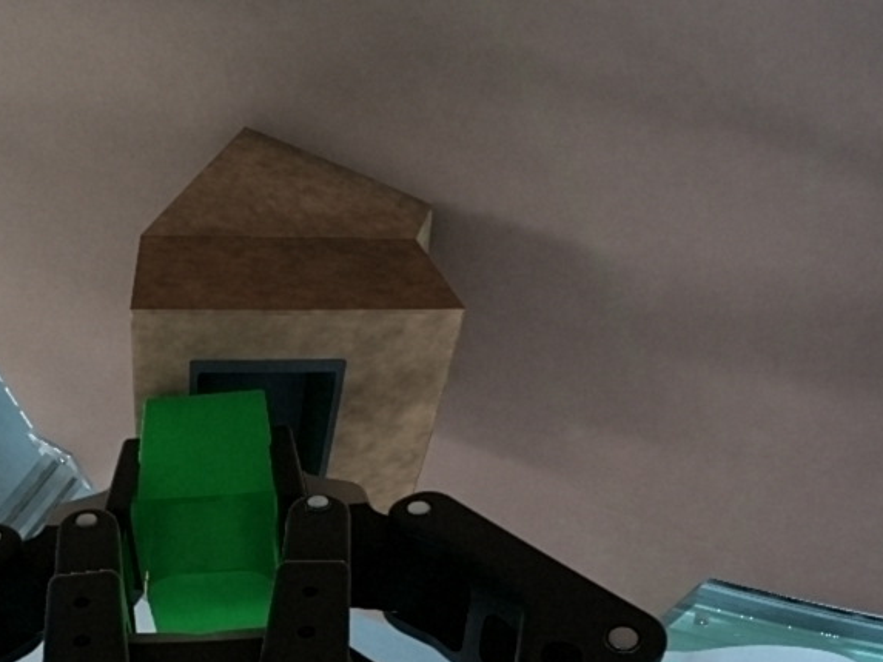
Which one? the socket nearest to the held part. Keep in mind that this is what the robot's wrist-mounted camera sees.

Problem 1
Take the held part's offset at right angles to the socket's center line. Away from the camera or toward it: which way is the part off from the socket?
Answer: away
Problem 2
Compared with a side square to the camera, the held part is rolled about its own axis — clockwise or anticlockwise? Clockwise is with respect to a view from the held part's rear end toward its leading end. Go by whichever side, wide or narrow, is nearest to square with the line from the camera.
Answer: Anticlockwise
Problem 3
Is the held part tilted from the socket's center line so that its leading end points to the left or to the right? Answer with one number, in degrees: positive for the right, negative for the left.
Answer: 1
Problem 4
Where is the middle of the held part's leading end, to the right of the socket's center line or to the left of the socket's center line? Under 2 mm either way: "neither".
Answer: Left
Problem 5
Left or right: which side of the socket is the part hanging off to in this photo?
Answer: left
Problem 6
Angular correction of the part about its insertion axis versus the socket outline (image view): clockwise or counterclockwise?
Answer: clockwise
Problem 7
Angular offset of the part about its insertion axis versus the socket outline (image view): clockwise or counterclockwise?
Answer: counterclockwise
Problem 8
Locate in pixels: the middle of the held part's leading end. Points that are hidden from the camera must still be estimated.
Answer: (213, 478)
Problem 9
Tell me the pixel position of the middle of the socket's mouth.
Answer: (259, 466)
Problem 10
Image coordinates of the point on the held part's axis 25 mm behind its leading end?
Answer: (215, 544)
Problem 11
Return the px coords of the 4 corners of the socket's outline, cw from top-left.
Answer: (197, 372), (337, 371), (306, 537), (194, 540)
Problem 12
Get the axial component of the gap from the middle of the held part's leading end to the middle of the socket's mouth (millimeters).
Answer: 1.7
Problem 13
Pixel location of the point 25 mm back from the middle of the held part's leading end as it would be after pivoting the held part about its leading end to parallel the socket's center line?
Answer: (217, 545)
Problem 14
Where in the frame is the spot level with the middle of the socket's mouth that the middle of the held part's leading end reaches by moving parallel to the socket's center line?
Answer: (213, 474)
